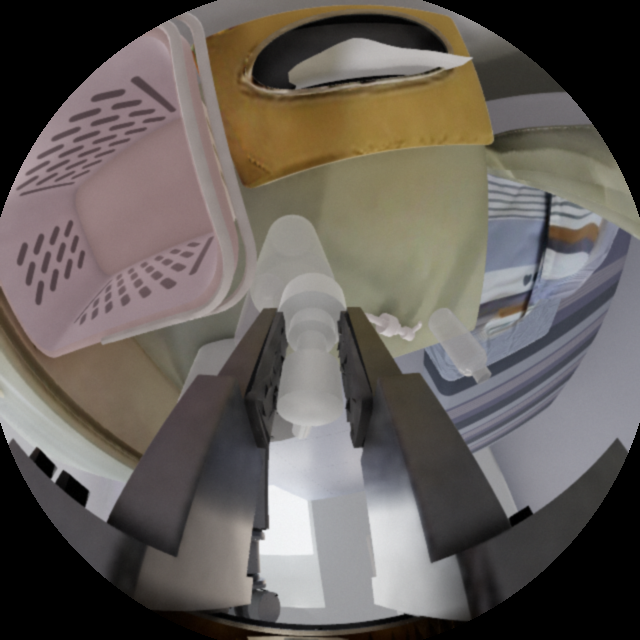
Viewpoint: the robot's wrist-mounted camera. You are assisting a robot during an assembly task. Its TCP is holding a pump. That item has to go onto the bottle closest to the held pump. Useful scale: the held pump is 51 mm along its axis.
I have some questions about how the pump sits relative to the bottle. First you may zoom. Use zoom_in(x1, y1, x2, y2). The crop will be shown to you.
zoom_in(150, 170, 430, 450)
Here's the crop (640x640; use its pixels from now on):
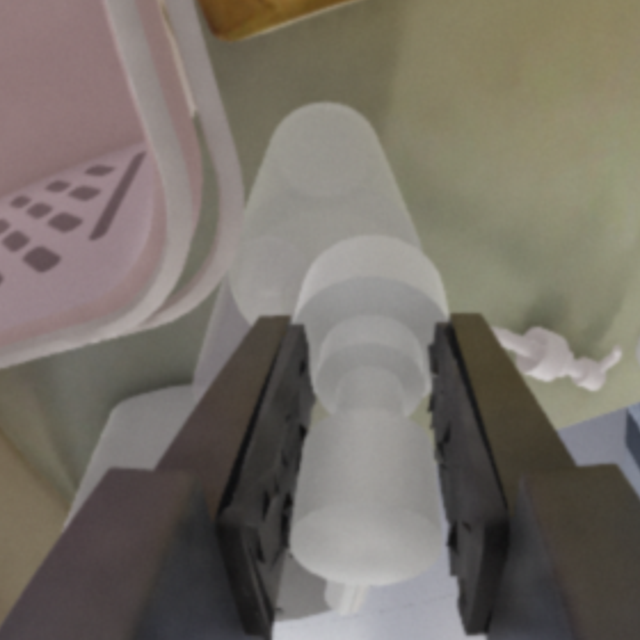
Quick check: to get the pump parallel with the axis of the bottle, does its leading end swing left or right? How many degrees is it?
Left, 7°
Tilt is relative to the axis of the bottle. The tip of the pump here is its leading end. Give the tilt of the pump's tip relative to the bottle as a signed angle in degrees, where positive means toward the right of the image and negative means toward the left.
+7°
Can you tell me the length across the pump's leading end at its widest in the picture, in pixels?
142 px
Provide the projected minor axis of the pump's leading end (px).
121 px
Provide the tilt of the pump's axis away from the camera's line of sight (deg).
32°
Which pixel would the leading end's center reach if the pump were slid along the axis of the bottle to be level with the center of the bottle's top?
(365, 258)
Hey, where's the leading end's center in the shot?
(373, 299)
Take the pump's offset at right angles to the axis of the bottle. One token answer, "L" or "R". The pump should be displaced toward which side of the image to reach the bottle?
L
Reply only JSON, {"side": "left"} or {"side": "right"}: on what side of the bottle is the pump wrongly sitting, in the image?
{"side": "right"}
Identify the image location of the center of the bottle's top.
(327, 304)
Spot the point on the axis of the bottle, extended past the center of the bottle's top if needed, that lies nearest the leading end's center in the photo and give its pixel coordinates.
(329, 349)
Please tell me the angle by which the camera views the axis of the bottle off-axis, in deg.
31°
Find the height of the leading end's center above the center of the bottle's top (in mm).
16 mm
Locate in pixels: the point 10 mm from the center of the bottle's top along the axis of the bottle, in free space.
(328, 330)
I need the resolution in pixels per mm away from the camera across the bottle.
4.1
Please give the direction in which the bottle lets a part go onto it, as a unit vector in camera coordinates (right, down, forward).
[-0.11, -0.58, 0.81]
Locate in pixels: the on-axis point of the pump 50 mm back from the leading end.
(361, 553)
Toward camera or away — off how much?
10 mm toward the camera.
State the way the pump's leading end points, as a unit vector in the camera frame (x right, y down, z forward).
[0.00, -0.59, 0.81]
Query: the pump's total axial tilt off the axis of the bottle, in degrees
7°
